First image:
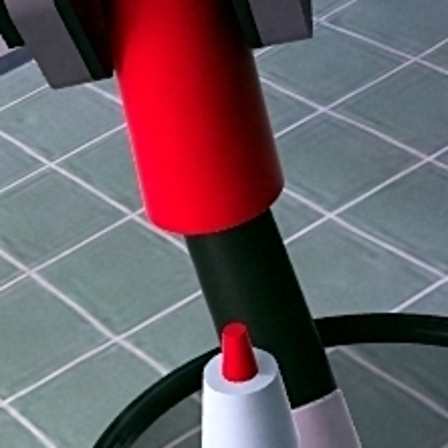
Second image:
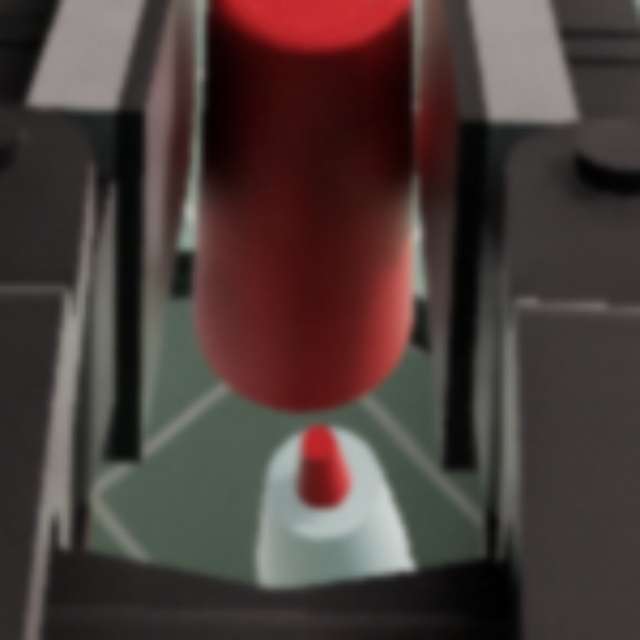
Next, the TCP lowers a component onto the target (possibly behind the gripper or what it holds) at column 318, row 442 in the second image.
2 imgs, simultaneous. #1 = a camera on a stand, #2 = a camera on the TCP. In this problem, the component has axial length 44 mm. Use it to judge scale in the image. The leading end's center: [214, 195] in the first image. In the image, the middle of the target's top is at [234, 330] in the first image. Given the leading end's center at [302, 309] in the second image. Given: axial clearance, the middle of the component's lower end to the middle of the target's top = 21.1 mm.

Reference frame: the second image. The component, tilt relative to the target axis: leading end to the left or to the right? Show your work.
Leading end at [302, 309]
30 mm back along its center line: [308, 90]
If it were straight, that would be at [273, 77]
The difference has a component of 32.5 px to the right
At about 14.58 px/mm, that's 32.5 / 14.58 = 2.2 mm
Its rear end leans asin(2.2 / 30) = 4° that way, so its leading end points to the left
=> Left
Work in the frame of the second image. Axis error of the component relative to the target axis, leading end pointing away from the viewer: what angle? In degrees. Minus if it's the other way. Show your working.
Leading end at [302, 309]
30 mm back along its center line: [308, 90]
If it were straight, that would be at [273, 77]
The difference has a component of 16.7 px toward the viewer
At about 11.95 px/mm, that's 16.7 / 11.95 = 1.4 mm
Its rear end leans asin(1.4 / 30) = 3° that way, so its leading end points away from the viewer
=> 3
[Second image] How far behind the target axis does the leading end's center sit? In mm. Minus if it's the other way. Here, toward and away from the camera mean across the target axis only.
0.0
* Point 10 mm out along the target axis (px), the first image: [225, 268]
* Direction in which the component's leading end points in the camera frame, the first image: [0.29, 0.74, 0.61]
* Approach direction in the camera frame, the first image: [0.22, 0.72, 0.66]
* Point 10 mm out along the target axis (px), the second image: [311, 382]
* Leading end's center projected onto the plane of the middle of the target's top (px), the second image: [319, 442]
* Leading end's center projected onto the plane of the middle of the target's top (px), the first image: [233, 330]
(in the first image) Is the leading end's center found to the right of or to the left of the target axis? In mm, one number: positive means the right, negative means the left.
-0.1
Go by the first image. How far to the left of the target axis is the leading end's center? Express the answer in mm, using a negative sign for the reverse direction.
0.1
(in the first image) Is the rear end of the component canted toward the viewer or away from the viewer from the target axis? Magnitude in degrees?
Away, 3°
